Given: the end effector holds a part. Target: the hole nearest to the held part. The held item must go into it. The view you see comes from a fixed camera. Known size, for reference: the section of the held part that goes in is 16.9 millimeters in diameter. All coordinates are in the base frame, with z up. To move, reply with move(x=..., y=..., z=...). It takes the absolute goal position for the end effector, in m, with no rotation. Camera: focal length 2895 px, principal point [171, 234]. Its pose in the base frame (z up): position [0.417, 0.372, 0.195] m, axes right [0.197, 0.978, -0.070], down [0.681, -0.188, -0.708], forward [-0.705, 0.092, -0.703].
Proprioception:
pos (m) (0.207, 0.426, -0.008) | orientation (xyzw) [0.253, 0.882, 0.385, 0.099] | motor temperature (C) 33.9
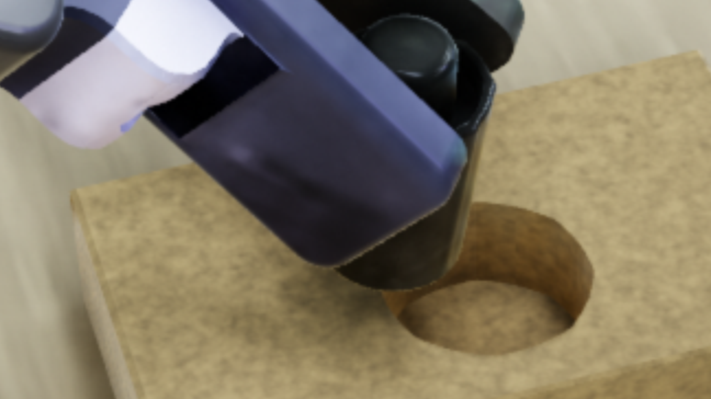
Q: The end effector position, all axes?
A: (0.207, 0.426, -0.008)
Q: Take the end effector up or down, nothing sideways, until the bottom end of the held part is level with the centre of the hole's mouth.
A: move(x=0.207, y=0.426, z=-0.013)
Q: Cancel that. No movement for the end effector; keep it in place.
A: move(x=0.207, y=0.426, z=-0.008)
